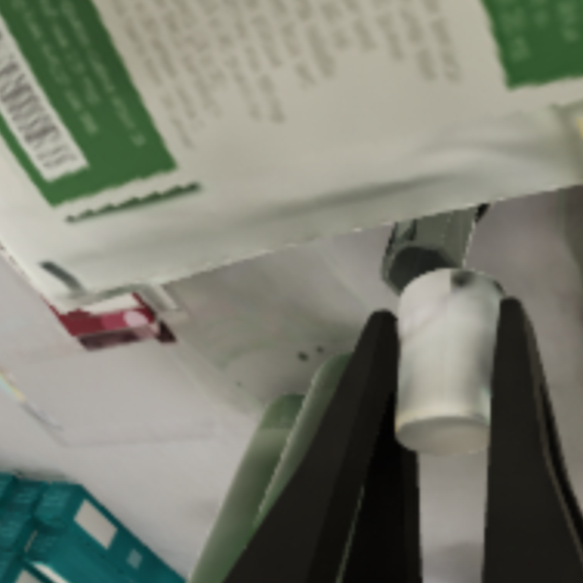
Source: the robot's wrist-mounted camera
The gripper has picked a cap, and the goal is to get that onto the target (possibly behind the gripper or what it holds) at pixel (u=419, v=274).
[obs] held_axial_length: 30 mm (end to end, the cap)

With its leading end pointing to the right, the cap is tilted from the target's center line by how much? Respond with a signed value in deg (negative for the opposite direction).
-10
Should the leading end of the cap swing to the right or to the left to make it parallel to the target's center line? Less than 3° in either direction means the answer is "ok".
Right
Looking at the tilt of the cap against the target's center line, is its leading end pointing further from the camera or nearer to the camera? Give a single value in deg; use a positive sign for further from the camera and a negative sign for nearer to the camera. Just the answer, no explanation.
-11
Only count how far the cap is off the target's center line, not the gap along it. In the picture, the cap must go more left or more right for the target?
More left
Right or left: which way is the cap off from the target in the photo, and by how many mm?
Right, 8 mm
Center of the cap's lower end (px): [453, 299]
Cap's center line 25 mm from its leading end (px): [445, 414]
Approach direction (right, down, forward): [0.17, -0.64, 0.75]
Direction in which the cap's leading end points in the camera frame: [0.05, -0.80, 0.60]
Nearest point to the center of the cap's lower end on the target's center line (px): [413, 293]
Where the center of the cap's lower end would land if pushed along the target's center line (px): [458, 280]
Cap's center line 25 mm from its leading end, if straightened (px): [426, 395]
